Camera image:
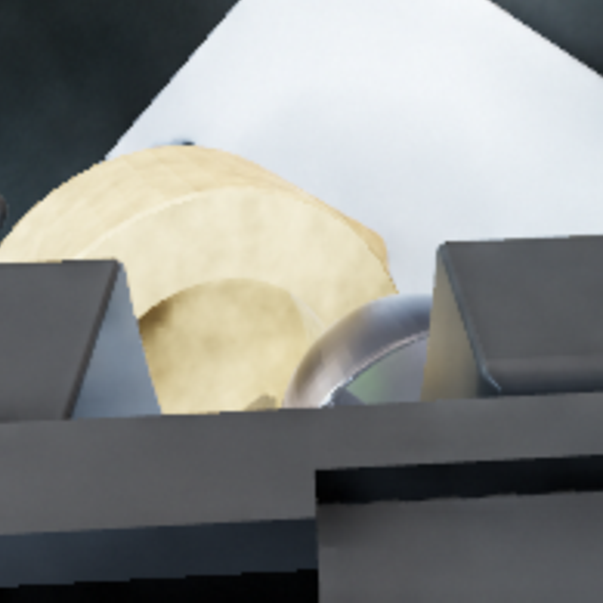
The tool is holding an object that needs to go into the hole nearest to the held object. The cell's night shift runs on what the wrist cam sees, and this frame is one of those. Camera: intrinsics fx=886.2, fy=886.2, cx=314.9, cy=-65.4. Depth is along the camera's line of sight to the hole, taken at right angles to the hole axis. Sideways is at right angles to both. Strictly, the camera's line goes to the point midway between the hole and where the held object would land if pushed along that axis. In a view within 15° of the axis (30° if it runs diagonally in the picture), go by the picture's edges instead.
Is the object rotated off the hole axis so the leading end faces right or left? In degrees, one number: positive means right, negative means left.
+14
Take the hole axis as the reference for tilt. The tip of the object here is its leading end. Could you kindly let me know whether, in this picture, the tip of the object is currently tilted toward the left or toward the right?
The tip is tilted toward the right.
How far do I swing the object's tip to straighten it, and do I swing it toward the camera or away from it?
8°, away from the camera
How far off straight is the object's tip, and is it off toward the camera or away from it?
8°, toward the camera
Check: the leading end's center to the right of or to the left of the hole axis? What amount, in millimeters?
right, 28.0 mm
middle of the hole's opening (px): (216, 420)
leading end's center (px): (370, 352)
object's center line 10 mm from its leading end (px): (392, 391)
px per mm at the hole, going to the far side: 4.6
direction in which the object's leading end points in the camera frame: [-0.33, -0.26, 0.91]
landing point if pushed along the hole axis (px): (340, 326)
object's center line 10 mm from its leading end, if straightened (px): (398, 376)
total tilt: 16°
